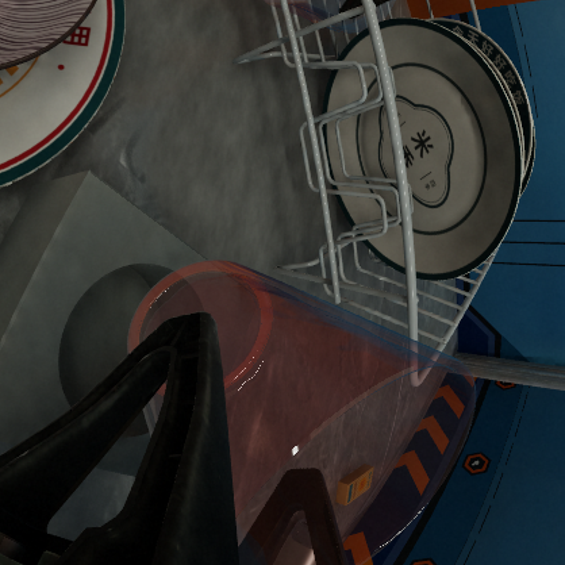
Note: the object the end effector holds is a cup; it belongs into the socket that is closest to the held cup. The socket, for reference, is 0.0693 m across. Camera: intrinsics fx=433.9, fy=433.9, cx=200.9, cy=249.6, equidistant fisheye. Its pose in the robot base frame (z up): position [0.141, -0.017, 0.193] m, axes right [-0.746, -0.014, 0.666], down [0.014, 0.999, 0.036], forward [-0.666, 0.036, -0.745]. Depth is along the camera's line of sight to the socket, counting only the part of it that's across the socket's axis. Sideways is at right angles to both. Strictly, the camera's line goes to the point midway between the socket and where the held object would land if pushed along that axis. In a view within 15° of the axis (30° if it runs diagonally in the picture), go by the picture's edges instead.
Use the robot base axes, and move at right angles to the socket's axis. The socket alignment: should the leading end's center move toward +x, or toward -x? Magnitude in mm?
19.9 mm +x
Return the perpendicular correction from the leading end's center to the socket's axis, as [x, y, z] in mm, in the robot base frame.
[19.9, 7.7, 0.0]
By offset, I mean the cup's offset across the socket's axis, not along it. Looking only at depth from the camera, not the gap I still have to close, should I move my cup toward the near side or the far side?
Toward the near side.
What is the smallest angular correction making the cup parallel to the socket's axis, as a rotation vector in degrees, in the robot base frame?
[15, -17, 0]
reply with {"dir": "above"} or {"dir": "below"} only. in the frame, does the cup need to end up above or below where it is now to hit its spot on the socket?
{"dir": "below"}
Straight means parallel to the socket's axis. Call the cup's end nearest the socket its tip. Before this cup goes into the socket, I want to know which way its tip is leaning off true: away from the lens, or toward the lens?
Away from the lens
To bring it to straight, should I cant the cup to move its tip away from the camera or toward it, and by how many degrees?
Tip toward the camera, 11°
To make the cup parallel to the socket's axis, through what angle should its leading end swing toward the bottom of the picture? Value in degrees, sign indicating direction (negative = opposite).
21
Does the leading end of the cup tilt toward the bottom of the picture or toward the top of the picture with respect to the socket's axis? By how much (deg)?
21° up
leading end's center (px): [203, 333]
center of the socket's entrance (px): [141, 353]
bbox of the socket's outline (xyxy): [58, 263, 208, 437]
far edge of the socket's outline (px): [203, 370]
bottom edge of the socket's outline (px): [115, 436]
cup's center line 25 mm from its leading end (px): [232, 366]
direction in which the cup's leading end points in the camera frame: [-0.39, -0.30, 0.87]
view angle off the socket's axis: 37°
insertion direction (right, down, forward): [-0.67, -0.04, 0.75]
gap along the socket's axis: 12.6 mm
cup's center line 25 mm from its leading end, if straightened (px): [251, 345]
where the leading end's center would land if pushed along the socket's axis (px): [182, 327]
